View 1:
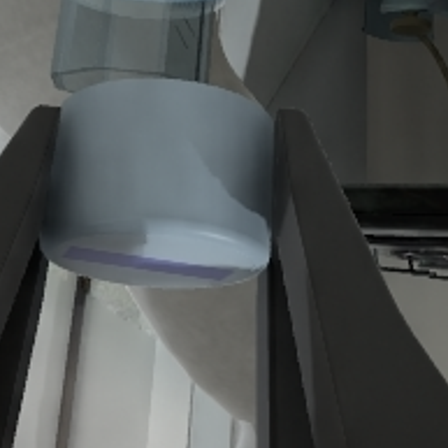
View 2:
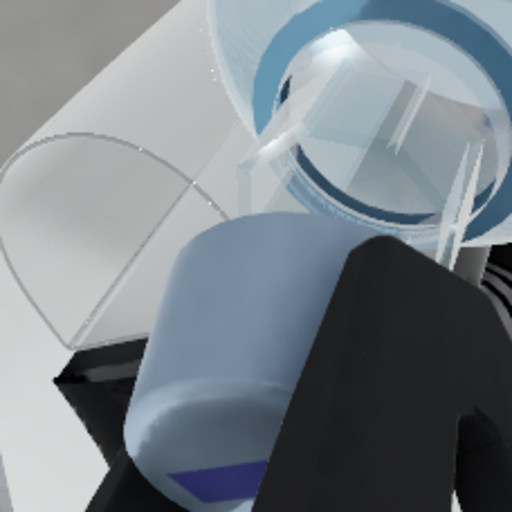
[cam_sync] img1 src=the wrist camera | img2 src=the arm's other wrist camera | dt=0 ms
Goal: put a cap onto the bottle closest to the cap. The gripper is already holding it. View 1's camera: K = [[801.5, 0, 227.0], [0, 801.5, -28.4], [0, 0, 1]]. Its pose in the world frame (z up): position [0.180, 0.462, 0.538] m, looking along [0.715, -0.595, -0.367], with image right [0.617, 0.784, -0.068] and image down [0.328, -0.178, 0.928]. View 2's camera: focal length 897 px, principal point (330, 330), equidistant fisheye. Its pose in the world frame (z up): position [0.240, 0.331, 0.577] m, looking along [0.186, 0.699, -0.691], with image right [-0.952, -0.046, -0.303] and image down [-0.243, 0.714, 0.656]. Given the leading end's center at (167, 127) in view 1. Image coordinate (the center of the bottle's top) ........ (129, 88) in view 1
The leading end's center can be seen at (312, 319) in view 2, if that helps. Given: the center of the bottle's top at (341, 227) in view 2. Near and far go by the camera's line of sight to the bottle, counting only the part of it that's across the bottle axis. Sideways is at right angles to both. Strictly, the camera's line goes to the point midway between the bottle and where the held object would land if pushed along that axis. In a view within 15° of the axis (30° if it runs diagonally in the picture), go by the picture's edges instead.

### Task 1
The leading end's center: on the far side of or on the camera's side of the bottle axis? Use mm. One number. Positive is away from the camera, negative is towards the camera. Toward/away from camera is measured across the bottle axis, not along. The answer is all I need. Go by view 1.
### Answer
-4
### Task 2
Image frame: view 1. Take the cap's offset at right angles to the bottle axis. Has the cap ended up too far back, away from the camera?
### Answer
No
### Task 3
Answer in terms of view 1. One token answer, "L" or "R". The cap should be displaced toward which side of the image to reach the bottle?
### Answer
L
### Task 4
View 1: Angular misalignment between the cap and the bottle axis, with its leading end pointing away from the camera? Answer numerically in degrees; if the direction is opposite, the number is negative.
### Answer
13
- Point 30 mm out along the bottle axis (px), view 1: (102, 324)
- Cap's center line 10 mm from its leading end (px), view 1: (160, 202)
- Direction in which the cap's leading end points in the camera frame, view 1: [0.04, -0.83, 0.56]
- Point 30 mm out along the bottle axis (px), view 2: (218, 471)
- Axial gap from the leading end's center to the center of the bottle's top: 6 mm
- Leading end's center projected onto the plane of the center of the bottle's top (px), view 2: (330, 281)
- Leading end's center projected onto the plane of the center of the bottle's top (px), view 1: (171, 85)
